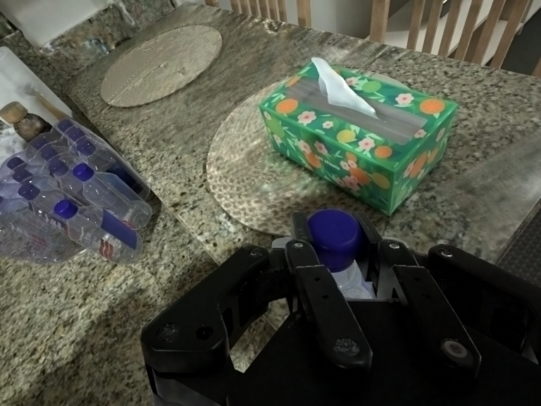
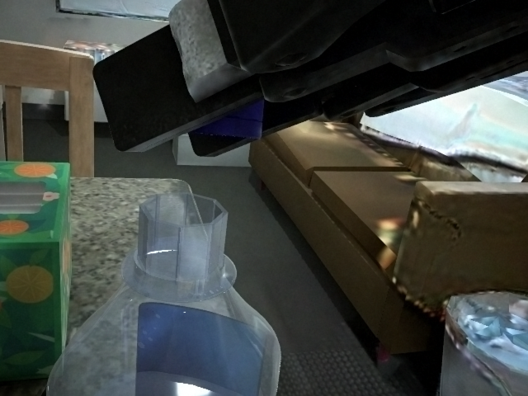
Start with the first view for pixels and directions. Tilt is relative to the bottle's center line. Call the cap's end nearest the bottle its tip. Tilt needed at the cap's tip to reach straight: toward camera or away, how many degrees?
Away, 8°
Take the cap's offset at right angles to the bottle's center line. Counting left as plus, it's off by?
2.0 mm
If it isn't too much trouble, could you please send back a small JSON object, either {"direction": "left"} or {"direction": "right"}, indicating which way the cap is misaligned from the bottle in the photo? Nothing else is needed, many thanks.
{"direction": "left"}
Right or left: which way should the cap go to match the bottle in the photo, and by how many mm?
Right, 2.0 mm
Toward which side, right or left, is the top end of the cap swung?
right
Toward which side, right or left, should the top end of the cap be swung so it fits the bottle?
left
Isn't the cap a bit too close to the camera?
Yes
